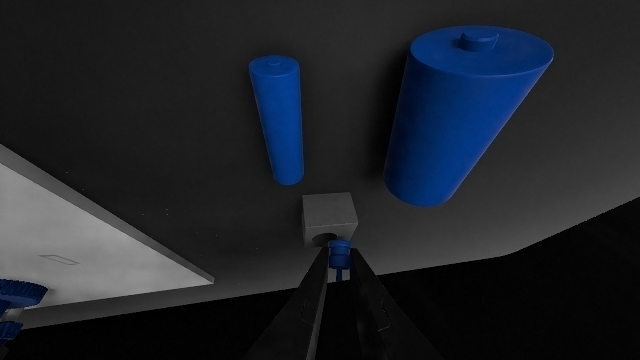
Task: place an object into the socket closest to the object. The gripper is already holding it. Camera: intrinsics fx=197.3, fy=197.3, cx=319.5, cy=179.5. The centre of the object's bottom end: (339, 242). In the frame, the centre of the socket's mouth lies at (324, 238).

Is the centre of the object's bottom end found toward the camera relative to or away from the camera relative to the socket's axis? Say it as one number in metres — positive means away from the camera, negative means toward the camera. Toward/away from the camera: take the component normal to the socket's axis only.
0.000
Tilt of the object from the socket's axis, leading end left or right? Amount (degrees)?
12° right
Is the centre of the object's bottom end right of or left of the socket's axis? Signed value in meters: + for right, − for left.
0.009
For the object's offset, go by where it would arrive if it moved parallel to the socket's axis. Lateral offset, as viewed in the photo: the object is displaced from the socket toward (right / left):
Right
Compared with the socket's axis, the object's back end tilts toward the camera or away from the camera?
Away
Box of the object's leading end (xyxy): [328, 239, 351, 245]
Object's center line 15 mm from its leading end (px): (339, 268)
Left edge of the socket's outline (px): (311, 240)
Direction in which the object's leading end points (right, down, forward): [0.07, -0.86, 0.51]
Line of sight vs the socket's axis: 68°
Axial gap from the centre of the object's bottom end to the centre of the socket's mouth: 0.004 m
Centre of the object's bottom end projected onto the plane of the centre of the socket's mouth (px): (338, 235)
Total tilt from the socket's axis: 14°
